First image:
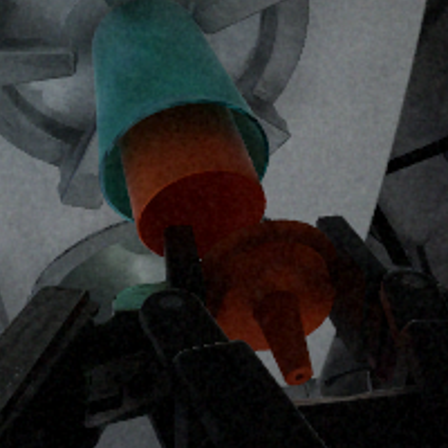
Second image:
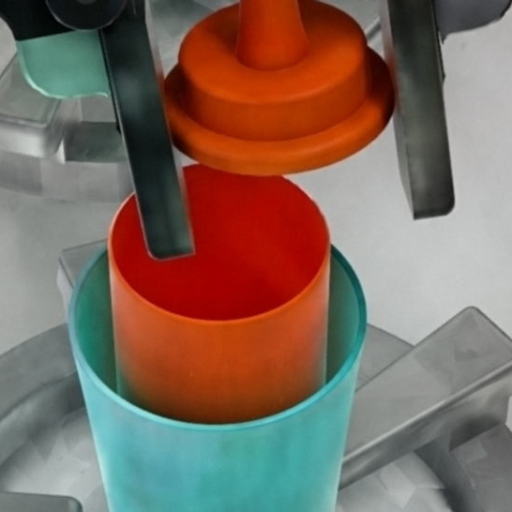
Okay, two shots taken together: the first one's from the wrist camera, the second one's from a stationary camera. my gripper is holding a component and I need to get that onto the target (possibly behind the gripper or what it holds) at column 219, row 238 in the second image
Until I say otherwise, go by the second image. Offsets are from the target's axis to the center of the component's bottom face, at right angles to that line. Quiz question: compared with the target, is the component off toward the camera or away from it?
Away from it
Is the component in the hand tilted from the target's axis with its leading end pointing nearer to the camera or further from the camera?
nearer
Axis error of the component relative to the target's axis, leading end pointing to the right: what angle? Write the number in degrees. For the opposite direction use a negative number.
+3.4
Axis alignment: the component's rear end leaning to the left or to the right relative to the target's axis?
left
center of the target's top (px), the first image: (202, 218)
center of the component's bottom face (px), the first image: (265, 278)
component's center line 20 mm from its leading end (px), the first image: (287, 341)
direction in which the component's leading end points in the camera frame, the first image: [-0.08, -0.57, 0.82]
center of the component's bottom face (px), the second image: (276, 105)
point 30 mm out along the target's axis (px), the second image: (214, 100)
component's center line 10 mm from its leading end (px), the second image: (272, 50)
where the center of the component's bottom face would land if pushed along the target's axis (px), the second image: (277, 217)
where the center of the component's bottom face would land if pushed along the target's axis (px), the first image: (239, 204)
